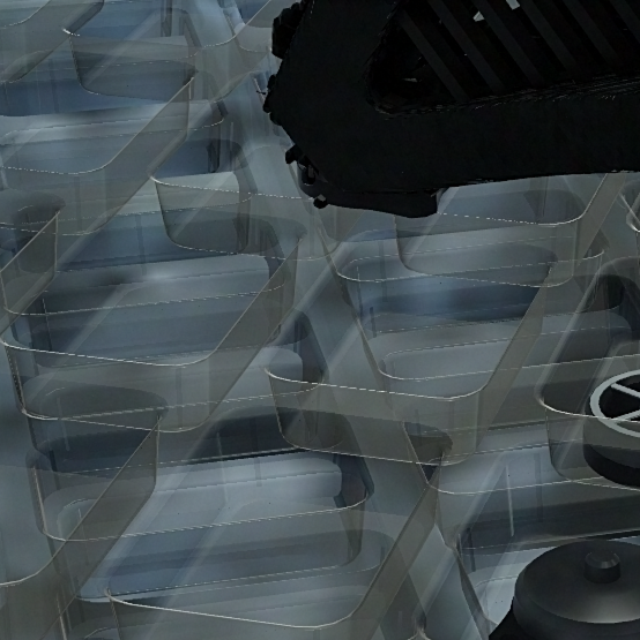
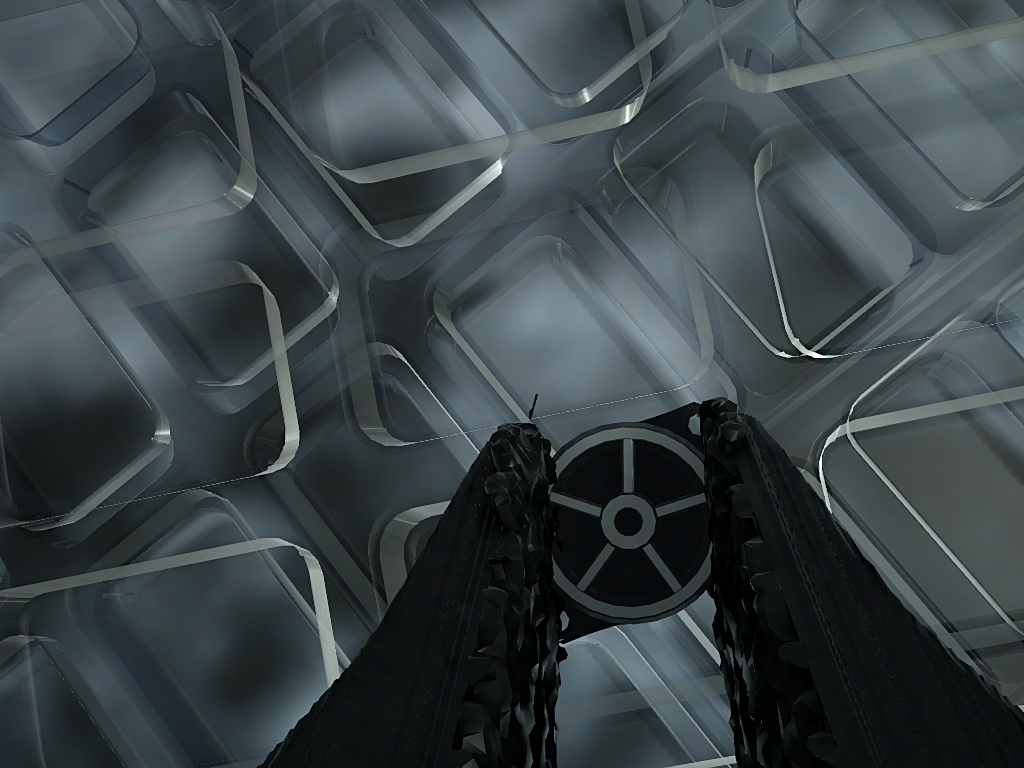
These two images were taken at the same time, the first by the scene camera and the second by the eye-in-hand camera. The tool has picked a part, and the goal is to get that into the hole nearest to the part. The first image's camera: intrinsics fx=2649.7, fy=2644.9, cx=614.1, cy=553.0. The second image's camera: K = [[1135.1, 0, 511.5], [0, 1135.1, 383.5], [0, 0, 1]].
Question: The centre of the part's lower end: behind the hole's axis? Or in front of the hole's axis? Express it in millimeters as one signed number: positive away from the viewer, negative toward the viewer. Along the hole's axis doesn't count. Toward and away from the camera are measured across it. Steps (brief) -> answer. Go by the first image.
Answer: Leading end at (376, 177), hole at (413, 309)
Gap along the axis ≈ 13.3 mm
Pushed straight in, it lands at (379, 277)
Its miss has a component of 32.8 px away from the viewer
Scale that way ≈ 3.51 px/mm
Offset = 32.8 / 3.51 = 9.3 mm
=> +9.3
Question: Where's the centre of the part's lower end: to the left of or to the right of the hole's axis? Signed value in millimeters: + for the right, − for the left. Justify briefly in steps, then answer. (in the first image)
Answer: Leading end at (376, 177), hole at (413, 309)
Gap along the axis ≈ 13.3 mm
Pushed straight in, it lands at (379, 277)
Its miss has a component of 33.2 px to the left
Scale that way ≈ 8.15 px/mm
Offset = 33.2 / 8.15 = 4.1 mm
=> -4.1
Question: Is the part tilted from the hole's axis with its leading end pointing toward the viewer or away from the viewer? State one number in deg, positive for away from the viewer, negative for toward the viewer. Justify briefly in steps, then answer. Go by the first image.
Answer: Leading end at (376, 177)
10 mm back along its center line: (372, 100)
If it were straight, that would be at (373, 100)
The difference has a component of 0.1 px away from the viewer
At about 3.09 px/mm, that's 0.1 / 3.09 = 0.0 mm
Its back end leans asin(0.0 / 10) = 0° that way
=> 0
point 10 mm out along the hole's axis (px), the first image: (411, 233)
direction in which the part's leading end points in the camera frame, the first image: [-0.01, 0.86, 0.51]
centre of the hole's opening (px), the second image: (574, 597)
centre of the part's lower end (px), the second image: (629, 522)
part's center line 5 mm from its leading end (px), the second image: (628, 521)
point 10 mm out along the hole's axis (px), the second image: (567, 603)
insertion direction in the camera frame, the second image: [0.12, 0.12, 0.99]
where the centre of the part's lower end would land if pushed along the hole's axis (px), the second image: (631, 522)
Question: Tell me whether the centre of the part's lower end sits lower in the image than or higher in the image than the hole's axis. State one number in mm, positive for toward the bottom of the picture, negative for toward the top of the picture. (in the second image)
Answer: -8.0
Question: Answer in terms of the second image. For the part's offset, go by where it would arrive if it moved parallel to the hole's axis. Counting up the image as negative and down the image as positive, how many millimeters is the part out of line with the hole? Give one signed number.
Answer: -8.0 mm
